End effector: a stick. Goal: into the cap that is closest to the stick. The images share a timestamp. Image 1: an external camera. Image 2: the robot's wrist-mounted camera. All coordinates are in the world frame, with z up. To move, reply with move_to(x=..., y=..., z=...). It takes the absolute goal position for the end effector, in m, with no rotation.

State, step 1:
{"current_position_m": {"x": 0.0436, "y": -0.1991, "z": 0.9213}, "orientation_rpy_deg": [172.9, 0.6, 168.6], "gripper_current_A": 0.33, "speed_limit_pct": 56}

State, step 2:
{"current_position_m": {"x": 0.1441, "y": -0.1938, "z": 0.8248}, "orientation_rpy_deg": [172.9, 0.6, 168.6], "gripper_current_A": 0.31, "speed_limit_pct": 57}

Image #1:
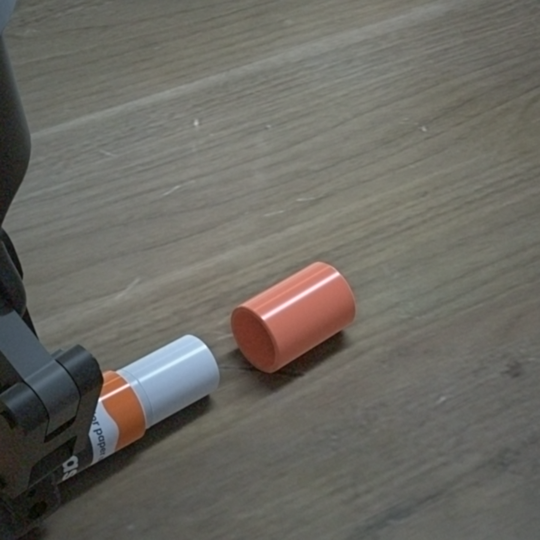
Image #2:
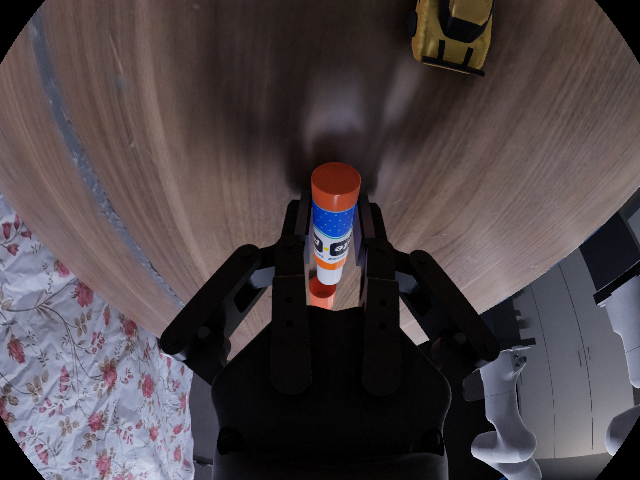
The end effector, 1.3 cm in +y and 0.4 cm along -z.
move_to(x=0.1441, y=-0.1808, z=0.8208)
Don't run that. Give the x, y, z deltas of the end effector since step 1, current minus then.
{"x": 0.1005, "y": 0.0053, "z": -0.0965}
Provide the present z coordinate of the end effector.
0.8248 m
